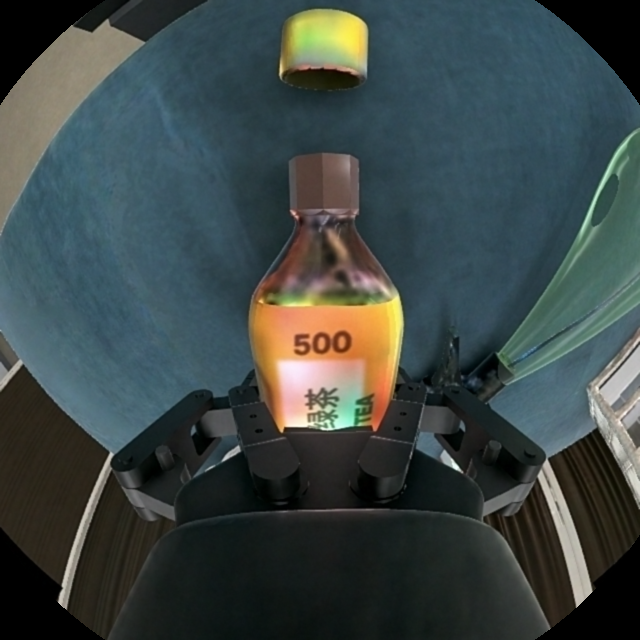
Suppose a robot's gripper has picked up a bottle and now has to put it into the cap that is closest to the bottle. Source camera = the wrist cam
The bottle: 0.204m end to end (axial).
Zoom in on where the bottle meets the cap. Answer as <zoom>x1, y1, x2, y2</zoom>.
<zoom>80, 0, 470, 390</zoom>
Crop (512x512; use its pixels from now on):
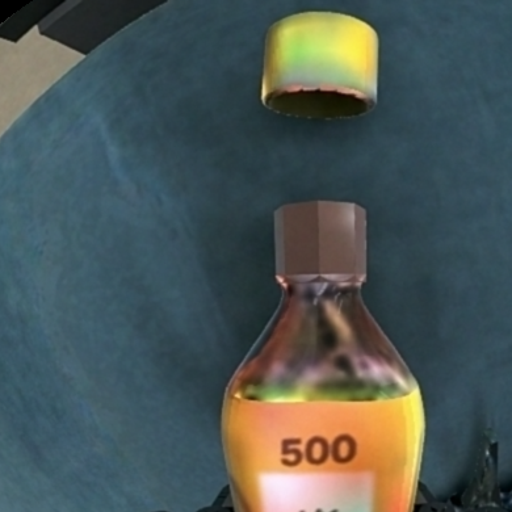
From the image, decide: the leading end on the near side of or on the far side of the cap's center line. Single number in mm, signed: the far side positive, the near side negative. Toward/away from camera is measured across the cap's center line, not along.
1.9
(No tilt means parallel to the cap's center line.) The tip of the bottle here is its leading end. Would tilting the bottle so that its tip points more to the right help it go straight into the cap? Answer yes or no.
yes
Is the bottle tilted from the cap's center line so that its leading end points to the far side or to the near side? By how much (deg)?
9° to the far side
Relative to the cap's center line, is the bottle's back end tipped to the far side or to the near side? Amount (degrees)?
9° to the near side
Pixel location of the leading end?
(319, 209)
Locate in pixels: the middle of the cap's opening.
(318, 105)
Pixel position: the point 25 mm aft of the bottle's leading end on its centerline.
(321, 288)
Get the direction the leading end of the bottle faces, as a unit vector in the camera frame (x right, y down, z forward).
[-0.02, -0.91, -0.41]
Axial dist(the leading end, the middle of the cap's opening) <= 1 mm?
no
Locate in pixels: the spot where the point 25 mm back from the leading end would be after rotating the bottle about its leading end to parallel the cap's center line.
(316, 286)
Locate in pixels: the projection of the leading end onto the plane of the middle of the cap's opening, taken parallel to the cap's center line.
(324, 107)
